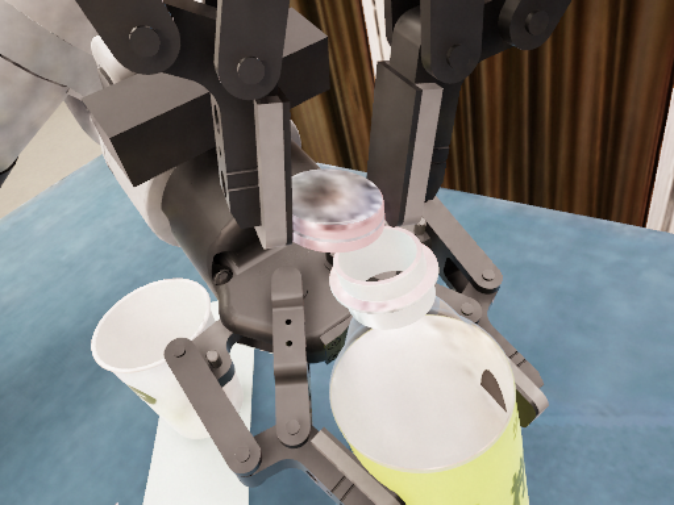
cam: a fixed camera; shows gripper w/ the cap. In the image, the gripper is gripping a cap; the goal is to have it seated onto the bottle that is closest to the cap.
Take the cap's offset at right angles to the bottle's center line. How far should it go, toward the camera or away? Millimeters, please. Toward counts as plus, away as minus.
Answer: +3.6 mm
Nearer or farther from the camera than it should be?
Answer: farther
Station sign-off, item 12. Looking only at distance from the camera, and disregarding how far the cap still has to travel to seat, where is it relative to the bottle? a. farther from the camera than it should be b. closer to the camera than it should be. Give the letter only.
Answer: a
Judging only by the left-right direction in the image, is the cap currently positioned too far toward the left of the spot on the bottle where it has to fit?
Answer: Yes
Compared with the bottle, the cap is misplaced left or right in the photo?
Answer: Left
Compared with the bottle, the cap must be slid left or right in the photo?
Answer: Right
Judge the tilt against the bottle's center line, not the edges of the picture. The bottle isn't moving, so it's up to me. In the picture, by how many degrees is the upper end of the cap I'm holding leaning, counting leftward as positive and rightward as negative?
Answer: -16°
